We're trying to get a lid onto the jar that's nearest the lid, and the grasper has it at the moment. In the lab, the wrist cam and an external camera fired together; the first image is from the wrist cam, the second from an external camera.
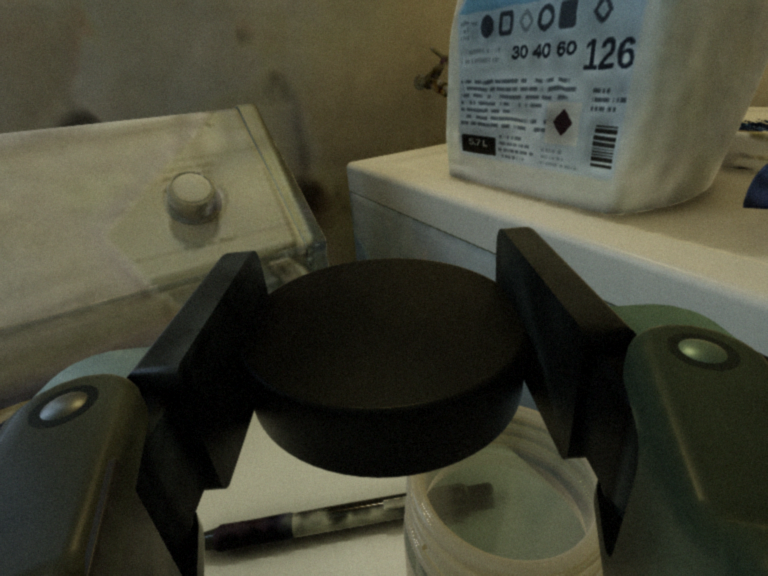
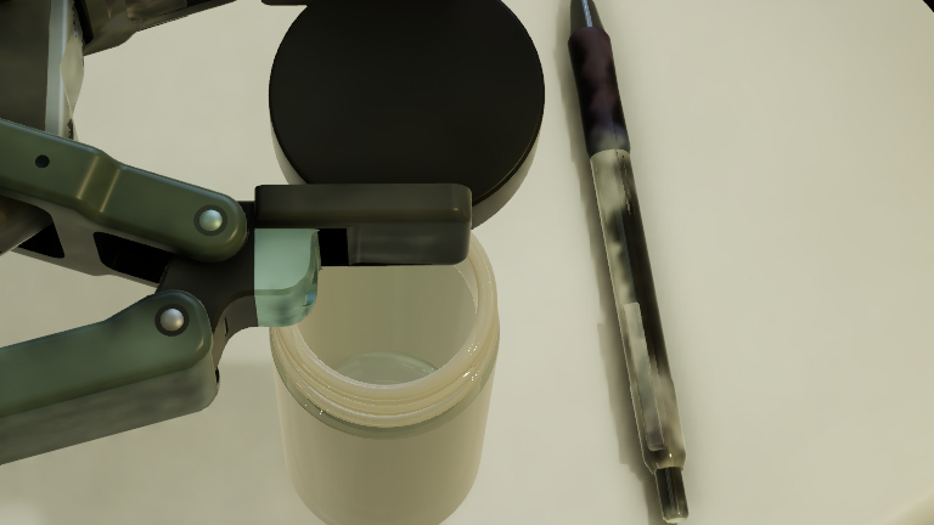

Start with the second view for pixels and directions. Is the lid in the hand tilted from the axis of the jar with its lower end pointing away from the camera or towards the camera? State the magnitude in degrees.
away, 0.7 deg
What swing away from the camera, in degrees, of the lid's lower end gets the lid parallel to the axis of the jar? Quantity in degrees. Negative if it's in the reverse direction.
-0.7
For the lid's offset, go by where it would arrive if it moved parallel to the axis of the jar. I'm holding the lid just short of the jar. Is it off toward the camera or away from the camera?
It's off away from the camera.
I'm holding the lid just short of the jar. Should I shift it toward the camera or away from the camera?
I should shift it toward the camera.
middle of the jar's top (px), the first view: (506, 470)
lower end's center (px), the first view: (385, 368)
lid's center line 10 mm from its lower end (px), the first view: (382, 326)
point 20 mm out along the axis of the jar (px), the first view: (512, 402)
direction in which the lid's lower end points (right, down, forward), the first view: [0.06, 0.88, 0.47]
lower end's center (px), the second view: (405, 119)
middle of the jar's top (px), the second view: (384, 293)
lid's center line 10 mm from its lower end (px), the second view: (406, 96)
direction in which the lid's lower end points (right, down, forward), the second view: [-0.04, 0.35, 0.93]
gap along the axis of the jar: 27.4 mm
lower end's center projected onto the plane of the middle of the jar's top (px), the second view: (404, 178)
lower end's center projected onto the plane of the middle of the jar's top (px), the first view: (394, 463)
